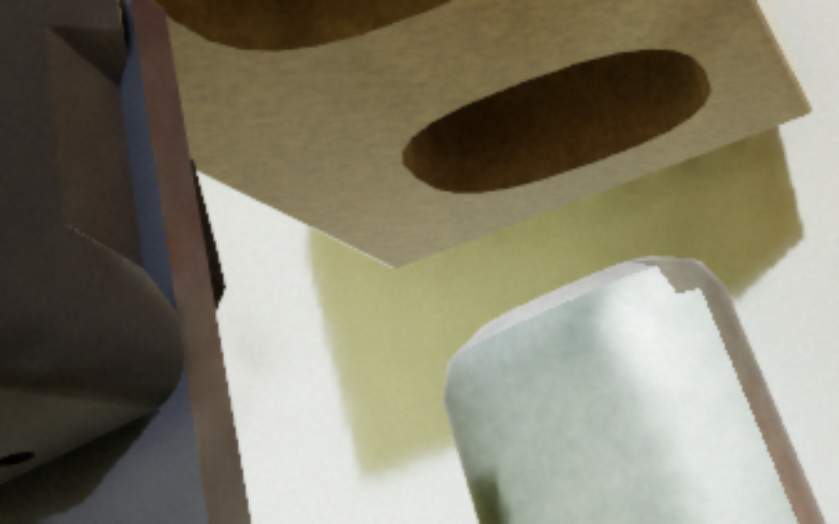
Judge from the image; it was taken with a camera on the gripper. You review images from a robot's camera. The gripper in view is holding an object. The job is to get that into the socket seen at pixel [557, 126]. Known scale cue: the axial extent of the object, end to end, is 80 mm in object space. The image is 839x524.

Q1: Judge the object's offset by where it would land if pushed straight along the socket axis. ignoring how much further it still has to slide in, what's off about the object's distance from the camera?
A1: it's too far
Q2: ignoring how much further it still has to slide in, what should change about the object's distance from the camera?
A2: make it closer
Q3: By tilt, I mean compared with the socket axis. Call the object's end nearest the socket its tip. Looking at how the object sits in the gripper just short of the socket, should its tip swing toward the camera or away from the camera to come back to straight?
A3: Its tip should swing 8° away from the camera.
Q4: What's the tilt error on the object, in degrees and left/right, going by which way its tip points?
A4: 8° left
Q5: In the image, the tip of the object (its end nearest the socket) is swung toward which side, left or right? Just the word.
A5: left
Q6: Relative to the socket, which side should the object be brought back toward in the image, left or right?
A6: Right
